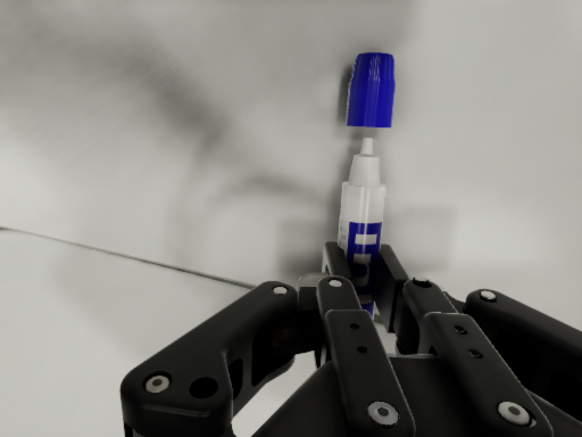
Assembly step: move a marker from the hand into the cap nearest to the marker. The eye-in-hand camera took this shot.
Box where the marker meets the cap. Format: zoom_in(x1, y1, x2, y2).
zoom_in(310, 100, 430, 220)
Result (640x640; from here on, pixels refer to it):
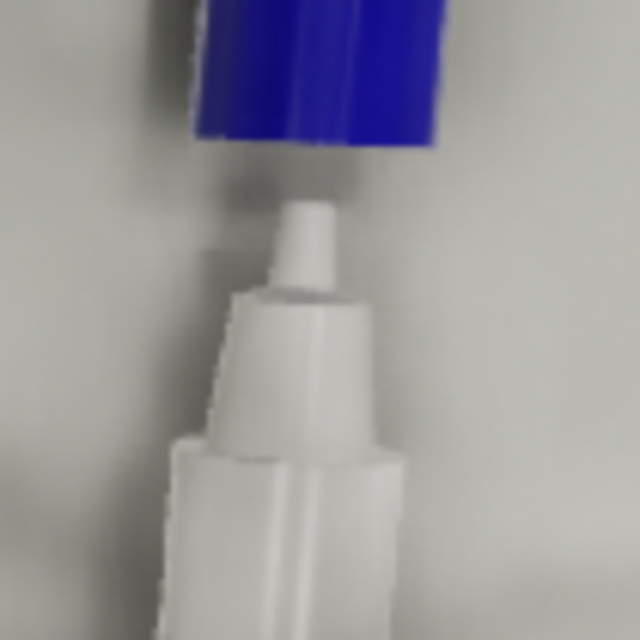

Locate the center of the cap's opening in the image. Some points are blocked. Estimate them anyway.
(310, 143)

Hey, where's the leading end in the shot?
(309, 203)

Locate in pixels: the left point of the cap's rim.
(210, 138)

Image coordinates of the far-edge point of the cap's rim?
(310, 143)

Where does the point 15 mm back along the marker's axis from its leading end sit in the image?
(291, 404)

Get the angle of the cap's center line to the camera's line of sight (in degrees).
90

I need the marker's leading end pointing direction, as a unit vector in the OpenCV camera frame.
[0.04, -0.97, -0.22]

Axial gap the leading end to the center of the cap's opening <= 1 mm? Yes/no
no

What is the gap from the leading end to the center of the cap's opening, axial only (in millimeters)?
4.4

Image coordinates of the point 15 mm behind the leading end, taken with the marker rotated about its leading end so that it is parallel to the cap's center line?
(290, 404)

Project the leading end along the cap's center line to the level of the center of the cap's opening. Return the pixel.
(315, 143)
